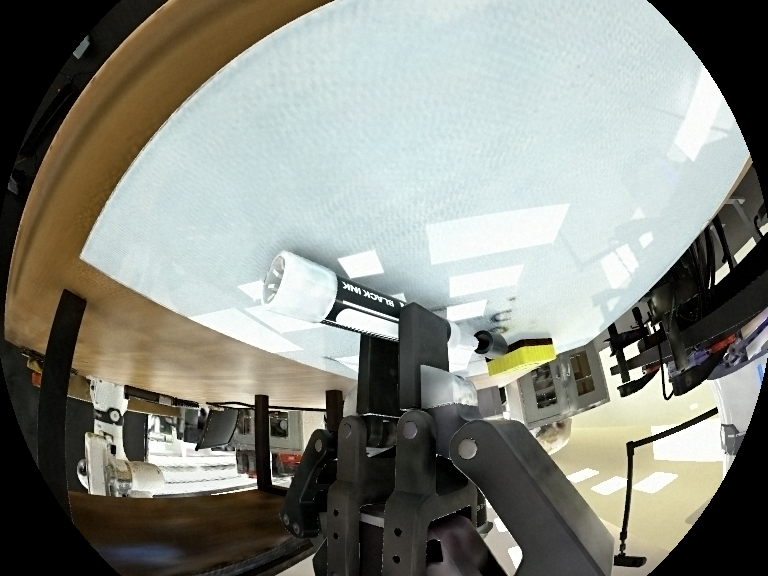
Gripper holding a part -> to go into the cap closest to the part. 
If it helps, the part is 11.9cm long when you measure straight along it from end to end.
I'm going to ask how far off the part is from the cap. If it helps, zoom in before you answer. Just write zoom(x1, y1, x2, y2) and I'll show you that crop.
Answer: zoom(420, 280, 520, 380)
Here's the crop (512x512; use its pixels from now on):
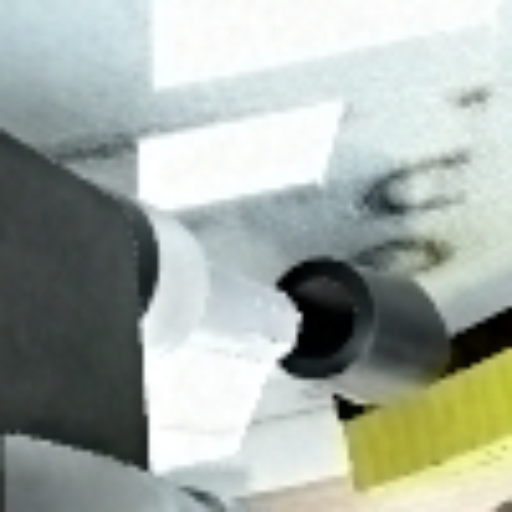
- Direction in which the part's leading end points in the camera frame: [0.70, 0.30, 0.65]
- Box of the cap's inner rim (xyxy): [280, 278, 354, 359]
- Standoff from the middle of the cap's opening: 12.5 mm
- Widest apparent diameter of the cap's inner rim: 83 px
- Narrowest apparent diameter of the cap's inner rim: 73 px
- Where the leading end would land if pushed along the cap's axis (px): [308, 339]

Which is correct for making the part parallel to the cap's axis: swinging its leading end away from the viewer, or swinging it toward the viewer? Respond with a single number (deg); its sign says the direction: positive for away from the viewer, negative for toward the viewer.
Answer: 1

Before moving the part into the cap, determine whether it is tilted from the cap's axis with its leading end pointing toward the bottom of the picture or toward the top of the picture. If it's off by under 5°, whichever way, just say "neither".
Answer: neither
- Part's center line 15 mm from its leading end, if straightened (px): [205, 308]
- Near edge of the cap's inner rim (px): [352, 329]
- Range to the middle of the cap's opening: 17.3 cm
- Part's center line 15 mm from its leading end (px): [203, 308]
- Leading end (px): [265, 326]
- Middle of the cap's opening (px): [317, 318]
